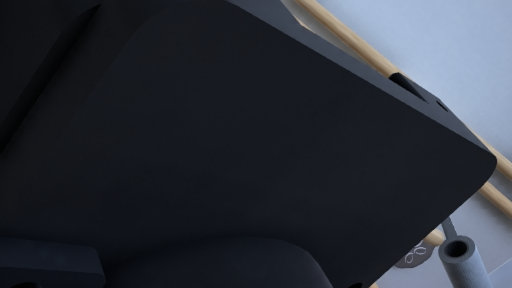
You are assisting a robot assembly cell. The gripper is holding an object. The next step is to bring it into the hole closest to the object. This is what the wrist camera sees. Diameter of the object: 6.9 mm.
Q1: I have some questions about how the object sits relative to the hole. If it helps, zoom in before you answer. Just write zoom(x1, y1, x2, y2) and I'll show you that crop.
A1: zoom(380, 188, 480, 288)
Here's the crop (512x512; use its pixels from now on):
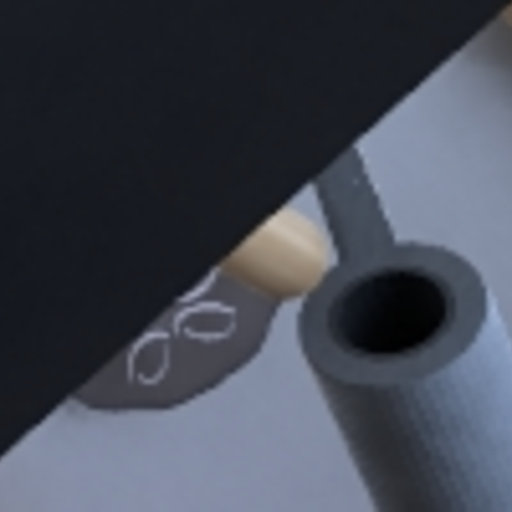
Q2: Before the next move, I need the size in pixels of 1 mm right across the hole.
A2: 13.2
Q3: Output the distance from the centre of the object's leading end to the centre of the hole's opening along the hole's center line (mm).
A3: 4.2
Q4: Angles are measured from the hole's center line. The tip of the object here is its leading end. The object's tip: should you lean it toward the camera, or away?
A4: toward
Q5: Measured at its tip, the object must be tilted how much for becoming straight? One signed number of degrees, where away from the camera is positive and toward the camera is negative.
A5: -13°
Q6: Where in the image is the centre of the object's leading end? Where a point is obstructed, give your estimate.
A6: x=295, y=263
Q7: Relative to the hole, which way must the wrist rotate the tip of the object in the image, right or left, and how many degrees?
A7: Left, 22 degrees
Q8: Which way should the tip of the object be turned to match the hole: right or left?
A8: Left
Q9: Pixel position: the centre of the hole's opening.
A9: x=391, y=312
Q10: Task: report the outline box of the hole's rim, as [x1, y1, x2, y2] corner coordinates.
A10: [337, 272, 446, 354]
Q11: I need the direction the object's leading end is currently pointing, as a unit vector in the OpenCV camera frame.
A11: [0.74, 0.43, 0.52]
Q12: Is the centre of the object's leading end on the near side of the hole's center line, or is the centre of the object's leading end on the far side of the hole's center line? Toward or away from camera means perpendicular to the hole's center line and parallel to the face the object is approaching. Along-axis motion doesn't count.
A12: far side
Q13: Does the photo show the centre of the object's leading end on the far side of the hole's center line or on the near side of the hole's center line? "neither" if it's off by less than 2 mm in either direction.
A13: far side
